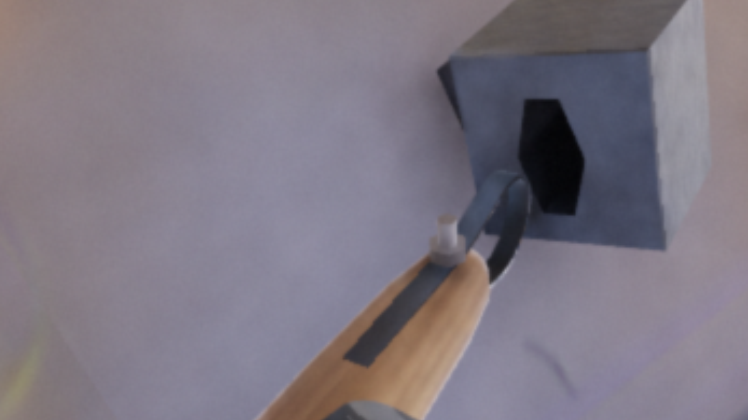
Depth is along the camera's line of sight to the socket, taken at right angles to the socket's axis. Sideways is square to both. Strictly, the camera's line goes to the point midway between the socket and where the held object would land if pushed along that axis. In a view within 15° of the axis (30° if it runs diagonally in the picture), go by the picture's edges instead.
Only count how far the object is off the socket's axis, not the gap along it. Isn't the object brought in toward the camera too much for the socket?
No
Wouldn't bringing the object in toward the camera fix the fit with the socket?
Yes
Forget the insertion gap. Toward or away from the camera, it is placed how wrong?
Too far away from the camera
